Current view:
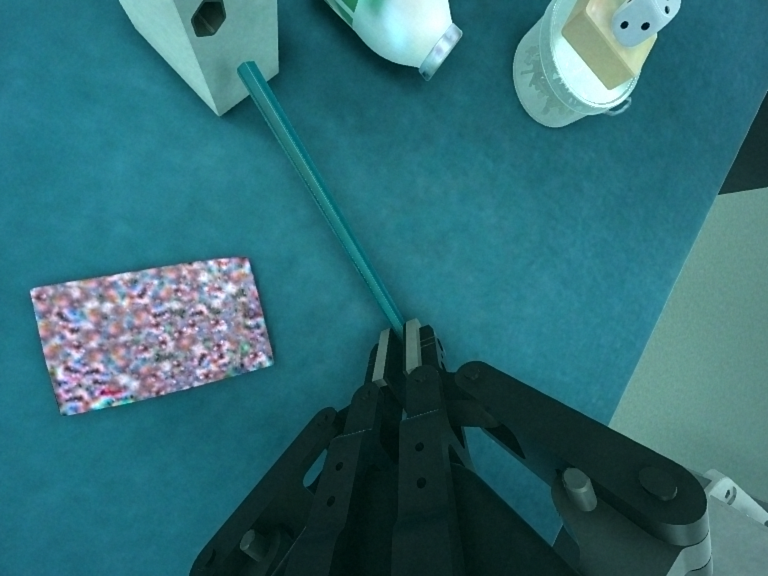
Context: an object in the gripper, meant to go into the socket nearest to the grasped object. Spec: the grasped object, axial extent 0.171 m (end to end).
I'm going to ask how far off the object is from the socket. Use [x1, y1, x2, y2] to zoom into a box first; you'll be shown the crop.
[170, 0, 380, 210]
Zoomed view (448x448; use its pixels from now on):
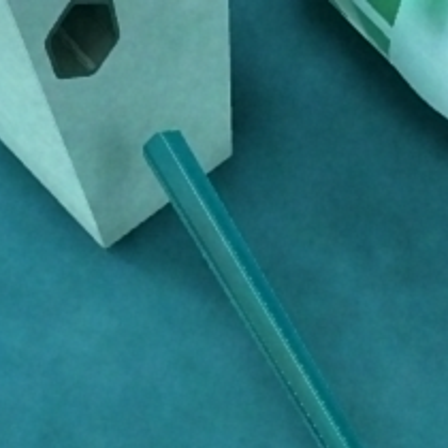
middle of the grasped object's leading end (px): [159, 140]
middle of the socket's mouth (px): [83, 39]
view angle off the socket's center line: 58.1°
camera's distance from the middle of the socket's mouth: 13.0 cm
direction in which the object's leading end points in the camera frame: [-0.46, -0.80, -0.38]
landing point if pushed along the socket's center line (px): [109, 82]
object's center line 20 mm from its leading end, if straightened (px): [253, 247]
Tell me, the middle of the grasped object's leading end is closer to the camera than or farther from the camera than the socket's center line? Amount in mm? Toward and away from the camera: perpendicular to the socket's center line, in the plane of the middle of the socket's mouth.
9.7 mm farther
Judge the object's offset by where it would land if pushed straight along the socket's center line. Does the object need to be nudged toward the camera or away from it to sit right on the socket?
Toward it
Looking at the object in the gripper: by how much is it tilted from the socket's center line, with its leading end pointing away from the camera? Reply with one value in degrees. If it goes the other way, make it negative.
-6.2
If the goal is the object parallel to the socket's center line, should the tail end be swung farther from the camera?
no
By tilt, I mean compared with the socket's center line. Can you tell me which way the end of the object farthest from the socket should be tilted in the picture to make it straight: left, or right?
Right
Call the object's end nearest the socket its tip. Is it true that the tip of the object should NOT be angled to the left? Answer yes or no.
no
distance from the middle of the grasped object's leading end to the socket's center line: 9.8 mm
